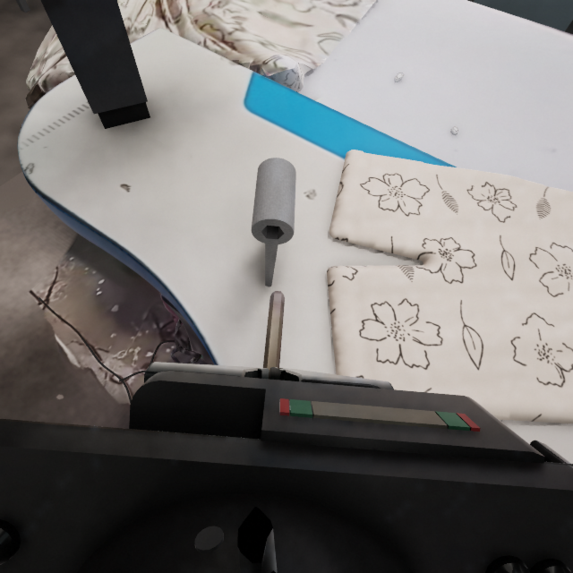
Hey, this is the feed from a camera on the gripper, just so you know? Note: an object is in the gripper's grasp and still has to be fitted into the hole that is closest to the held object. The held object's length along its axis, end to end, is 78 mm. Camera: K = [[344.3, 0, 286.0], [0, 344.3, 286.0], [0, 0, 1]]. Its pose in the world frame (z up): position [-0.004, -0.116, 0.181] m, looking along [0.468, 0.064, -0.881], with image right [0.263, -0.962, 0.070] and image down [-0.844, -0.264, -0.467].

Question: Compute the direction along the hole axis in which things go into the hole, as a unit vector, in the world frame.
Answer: [0.97, 0.23, 0.00]

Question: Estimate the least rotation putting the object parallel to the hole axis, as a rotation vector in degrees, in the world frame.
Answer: [0, -1, 2]

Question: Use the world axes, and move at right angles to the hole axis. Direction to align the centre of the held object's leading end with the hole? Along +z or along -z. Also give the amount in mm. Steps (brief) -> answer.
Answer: Move right ≈ -4.4 mm, along [0.23, -0.97, 0.01]
Move farther from the camera ≈ -2.3 mm, along [0.00, -0.01, -1.00]
z: -4.4 × 0.01 + -2.3 × -1.0 = 2.3 mm
=> +z, 2.3 mm

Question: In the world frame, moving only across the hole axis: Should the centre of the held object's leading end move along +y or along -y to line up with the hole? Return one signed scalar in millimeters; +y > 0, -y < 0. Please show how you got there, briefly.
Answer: Move right ≈ -4.4 mm, along [0.23, -0.97, 0.01]
Move farther from the camera ≈ -2.3 mm, along [0.00, -0.01, -1.00]
y: -4.4 × -0.97 + -2.3 × -0.01 = 4.3 mm
=> 4.3

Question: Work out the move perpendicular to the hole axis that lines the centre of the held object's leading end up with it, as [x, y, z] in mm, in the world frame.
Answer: [-1.0, 4.3, 2.3]

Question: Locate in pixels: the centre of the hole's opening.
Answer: [272, 232]

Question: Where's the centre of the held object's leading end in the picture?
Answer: [277, 293]

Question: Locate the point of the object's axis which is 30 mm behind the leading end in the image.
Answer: [272, 356]

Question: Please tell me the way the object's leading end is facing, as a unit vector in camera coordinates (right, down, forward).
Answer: [0.07, -0.87, 0.49]

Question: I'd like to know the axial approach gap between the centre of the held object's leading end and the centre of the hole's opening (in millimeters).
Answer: 32.7 mm

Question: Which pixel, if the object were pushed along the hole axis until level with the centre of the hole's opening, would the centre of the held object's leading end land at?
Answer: [281, 236]

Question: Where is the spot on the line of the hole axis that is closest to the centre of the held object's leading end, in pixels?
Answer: [268, 290]
